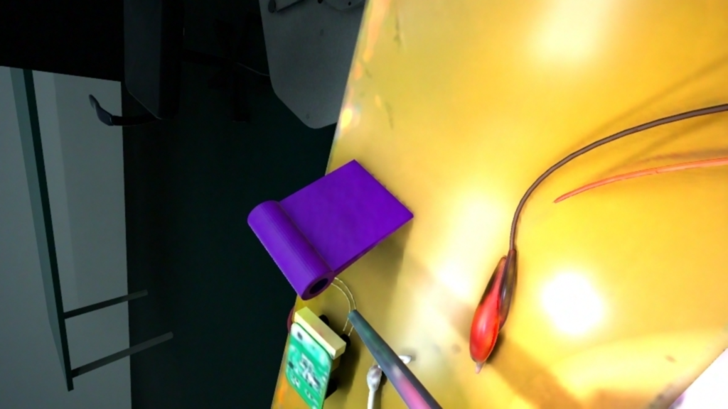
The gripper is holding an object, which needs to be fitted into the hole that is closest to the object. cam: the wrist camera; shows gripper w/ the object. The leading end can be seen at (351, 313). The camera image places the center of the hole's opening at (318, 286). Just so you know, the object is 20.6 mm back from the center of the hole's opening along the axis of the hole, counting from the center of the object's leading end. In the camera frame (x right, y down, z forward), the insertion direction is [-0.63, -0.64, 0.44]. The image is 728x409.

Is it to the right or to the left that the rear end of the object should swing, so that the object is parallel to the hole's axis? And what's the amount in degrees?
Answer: 0 degrees
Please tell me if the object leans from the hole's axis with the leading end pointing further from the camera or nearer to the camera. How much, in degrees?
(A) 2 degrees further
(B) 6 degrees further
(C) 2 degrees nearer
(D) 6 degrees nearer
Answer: B
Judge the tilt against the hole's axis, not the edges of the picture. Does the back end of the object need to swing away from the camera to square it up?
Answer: Yes
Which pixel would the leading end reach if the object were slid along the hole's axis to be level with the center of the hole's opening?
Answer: (325, 279)
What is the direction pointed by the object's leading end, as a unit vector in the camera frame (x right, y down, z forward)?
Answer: [-0.61, -0.59, 0.53]
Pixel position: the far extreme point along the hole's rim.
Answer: (321, 289)
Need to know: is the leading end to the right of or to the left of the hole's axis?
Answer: right
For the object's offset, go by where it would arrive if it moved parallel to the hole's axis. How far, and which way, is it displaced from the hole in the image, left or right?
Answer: 4.4 mm right
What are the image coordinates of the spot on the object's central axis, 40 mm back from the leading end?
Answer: (412, 392)
